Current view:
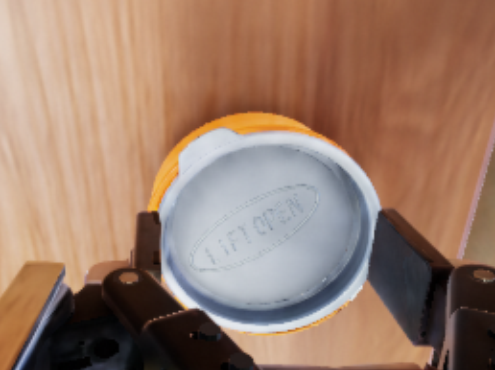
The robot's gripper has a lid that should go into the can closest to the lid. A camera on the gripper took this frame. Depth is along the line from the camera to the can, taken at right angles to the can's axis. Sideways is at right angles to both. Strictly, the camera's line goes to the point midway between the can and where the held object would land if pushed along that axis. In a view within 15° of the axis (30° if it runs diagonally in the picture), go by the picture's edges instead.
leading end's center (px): (260, 228)
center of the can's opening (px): (279, 268)
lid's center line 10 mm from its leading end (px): (266, 242)
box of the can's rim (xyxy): [191, 191, 370, 334]
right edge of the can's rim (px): (368, 234)
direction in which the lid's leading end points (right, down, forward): [0.06, -0.39, 0.92]
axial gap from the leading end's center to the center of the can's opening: 0.0087 m
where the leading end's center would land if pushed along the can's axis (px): (253, 213)
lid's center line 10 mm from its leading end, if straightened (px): (268, 246)
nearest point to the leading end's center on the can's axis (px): (285, 284)

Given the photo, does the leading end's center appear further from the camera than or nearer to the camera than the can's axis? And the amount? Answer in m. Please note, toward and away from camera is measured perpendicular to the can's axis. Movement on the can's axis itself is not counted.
0.0251 m nearer

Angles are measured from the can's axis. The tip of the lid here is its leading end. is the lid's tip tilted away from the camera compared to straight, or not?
yes

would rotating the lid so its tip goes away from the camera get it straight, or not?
no
